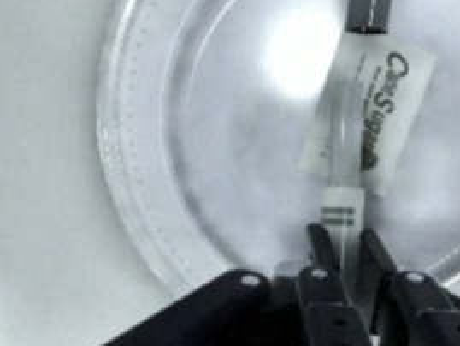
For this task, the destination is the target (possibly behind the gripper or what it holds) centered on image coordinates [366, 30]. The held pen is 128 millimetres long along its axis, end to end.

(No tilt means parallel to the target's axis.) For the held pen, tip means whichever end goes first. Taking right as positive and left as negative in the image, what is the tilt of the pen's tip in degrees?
-4°
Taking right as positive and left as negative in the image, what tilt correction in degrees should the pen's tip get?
4°
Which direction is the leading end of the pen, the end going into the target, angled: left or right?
left
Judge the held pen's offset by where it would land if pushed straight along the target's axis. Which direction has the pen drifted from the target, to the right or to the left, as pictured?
It has drifted to the left.
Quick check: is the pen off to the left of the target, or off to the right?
It's off to the left.
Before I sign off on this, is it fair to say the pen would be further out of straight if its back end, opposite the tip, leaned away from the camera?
No
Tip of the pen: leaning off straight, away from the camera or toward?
Away
